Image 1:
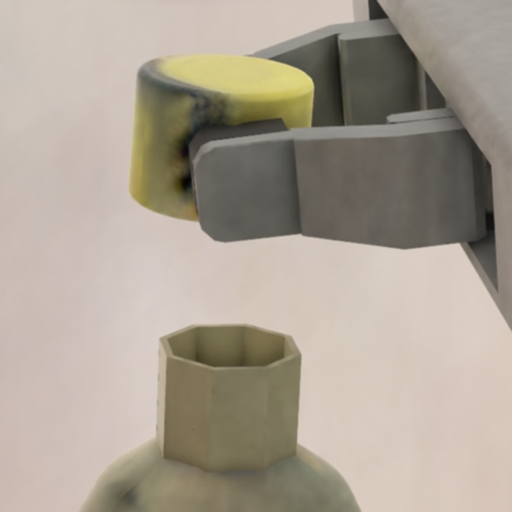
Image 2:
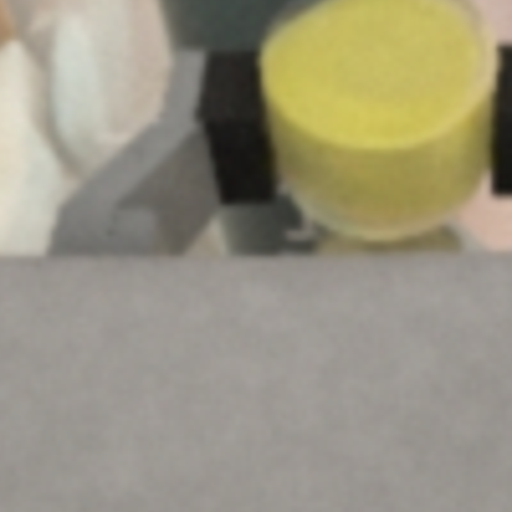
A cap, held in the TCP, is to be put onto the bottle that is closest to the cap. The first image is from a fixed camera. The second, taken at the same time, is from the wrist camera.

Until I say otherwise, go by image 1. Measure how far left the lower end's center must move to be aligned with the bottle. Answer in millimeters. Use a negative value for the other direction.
-3.7
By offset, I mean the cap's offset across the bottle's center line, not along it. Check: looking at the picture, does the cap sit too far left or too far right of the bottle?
Too far left
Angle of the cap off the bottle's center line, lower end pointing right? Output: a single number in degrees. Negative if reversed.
-2
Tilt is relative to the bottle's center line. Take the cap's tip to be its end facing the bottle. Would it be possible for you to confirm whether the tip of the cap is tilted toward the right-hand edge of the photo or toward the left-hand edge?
It is tilted toward the left-hand edge.
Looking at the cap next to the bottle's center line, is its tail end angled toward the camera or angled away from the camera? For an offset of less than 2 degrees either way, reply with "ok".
ok
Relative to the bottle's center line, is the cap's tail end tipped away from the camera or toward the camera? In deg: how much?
0 degrees
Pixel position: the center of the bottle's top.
(229, 346)
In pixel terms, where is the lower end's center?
(216, 200)
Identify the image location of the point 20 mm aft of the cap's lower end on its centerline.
(223, 98)
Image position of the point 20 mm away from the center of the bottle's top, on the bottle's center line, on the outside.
(233, 248)
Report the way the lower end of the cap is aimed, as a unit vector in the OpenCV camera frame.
[-0.07, 0.94, 0.33]
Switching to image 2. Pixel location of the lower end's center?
(383, 149)
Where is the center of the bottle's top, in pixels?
(389, 265)
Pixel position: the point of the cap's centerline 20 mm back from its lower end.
(379, 70)
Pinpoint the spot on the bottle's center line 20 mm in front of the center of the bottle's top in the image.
(387, 203)
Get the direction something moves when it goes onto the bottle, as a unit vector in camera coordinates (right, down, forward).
[-0.02, 0.64, 0.77]
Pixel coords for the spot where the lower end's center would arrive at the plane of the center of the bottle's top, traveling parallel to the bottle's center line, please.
(387, 247)
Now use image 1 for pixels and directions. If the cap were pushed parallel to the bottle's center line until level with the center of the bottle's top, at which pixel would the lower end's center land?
(210, 346)
